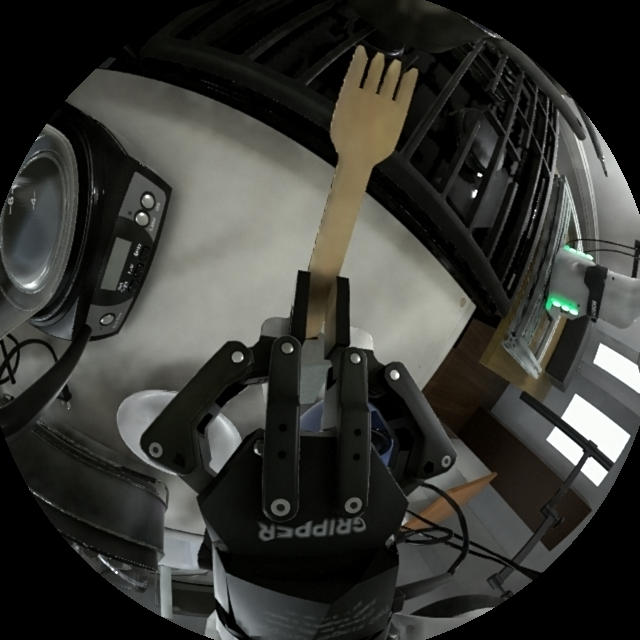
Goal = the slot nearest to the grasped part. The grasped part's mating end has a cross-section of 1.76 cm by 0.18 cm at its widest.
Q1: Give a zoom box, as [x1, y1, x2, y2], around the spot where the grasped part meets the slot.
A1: [280, 270, 380, 370]
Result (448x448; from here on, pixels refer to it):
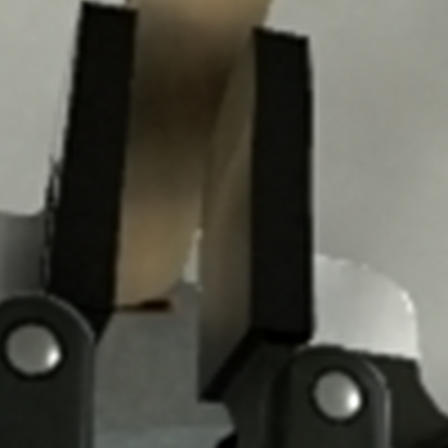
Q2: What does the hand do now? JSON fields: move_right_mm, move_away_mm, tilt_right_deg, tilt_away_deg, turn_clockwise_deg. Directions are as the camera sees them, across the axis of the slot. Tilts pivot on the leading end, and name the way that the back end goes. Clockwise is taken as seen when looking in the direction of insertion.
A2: {"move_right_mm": 0.0, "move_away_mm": -0.2, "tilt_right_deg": 1, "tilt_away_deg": 1, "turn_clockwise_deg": -3}
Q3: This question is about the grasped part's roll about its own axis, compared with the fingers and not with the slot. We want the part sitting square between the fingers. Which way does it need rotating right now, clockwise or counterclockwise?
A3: It needs rotating clockwise, by 8.5°.
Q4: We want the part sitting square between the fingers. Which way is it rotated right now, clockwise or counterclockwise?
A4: Right now it's rotated counterclockwise, by 8.5°.
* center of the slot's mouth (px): (113,305)
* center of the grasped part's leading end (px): (114,301)
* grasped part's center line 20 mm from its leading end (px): (141,206)
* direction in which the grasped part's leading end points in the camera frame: [-0.23, 0.69, 0.68]
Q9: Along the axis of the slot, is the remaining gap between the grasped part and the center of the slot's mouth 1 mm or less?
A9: yes
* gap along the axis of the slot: 0.7 mm
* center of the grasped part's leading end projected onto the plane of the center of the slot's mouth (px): (113,304)
